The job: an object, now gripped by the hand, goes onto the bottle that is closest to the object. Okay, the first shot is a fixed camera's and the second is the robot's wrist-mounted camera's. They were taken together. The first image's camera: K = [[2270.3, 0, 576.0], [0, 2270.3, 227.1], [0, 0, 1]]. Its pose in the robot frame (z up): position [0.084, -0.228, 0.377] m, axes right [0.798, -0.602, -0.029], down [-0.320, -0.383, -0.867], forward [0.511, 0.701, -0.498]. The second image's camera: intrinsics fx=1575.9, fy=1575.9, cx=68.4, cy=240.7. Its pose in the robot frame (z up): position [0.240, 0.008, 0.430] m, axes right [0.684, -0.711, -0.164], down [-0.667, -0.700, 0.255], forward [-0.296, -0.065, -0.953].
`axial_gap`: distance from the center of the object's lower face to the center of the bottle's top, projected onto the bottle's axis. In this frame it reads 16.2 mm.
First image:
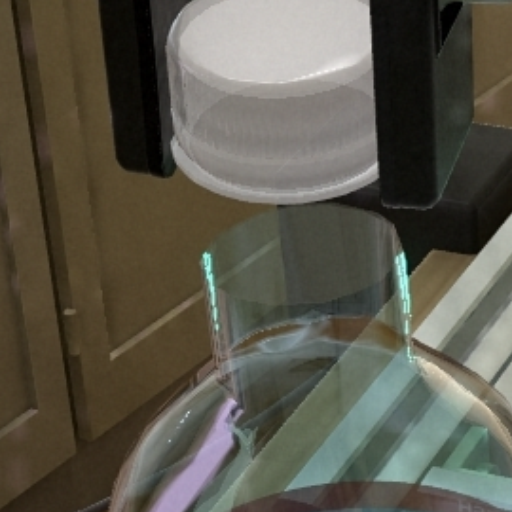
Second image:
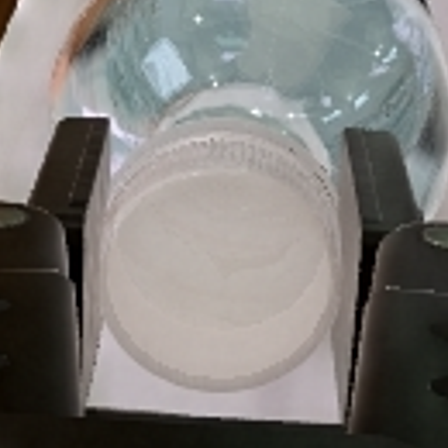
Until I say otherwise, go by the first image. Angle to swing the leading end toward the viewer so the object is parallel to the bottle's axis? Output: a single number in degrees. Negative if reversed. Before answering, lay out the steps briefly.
Leading end at (291, 134)
10 mm back along its center line: (285, 62)
If it were straight, that would be at (284, 57)
The difference has a component of 4.5 px toward the viewer
At about 3.69 px/mm, that's 4.5 / 3.69 = 1.2 mm
Its rear end leans asin(1.2 / 10) = 7° that way, so its leading end points away from the viewer
=> +7
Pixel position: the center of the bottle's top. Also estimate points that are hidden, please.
(302, 252)
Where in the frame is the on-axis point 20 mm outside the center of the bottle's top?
(287, 105)
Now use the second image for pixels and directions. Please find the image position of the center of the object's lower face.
(220, 235)
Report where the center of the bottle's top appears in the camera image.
(228, 202)
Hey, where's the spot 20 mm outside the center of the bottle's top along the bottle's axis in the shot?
(216, 242)
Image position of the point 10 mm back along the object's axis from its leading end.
(218, 267)
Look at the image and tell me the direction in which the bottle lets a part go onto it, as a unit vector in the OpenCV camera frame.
[0.16, -0.25, 0.95]
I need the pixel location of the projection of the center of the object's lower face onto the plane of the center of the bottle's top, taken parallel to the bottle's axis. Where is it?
(229, 202)
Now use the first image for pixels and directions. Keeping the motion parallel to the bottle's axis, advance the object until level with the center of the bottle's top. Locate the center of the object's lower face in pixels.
(304, 252)
